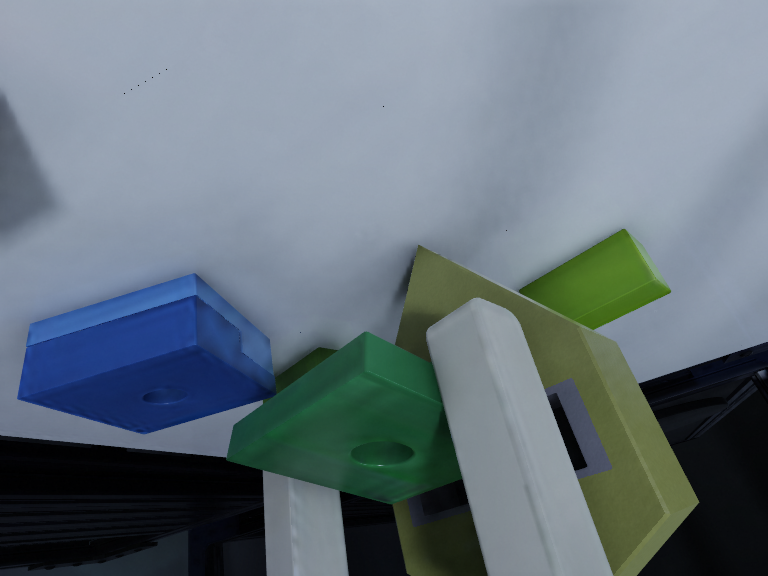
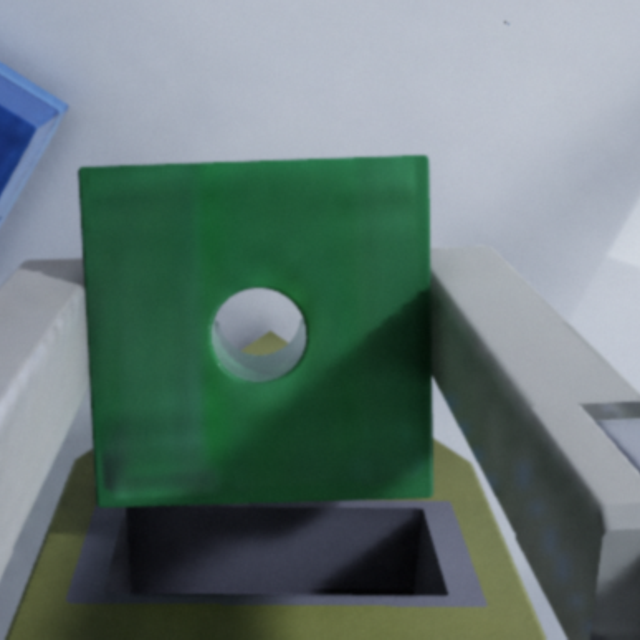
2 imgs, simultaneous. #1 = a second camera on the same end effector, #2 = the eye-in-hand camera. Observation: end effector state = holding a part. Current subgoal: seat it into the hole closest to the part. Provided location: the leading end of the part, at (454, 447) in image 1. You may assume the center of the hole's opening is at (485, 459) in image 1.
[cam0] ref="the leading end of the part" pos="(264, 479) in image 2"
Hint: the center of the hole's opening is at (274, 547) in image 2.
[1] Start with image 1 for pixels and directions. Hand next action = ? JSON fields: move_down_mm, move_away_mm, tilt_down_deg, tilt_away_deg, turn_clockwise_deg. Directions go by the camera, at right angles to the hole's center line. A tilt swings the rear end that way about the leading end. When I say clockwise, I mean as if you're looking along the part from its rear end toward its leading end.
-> {"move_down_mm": 3.8, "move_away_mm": -3.1, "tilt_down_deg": 15, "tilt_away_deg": -7, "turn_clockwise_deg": 0}
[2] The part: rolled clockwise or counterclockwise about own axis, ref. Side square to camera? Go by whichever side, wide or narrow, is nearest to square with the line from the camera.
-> Counterclockwise
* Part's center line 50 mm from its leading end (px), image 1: (322, 397)
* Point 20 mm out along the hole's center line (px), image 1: (448, 461)
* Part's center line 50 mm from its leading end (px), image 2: (255, 216)
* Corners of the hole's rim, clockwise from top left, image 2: (125, 505), (422, 508), (448, 596), (103, 592)
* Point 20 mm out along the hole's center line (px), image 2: (276, 461)
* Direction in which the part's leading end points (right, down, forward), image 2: [0.03, 1.00, 0.08]
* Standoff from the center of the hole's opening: 12.2 mm
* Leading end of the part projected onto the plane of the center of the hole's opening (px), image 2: (264, 530)
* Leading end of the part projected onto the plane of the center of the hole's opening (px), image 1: (476, 447)
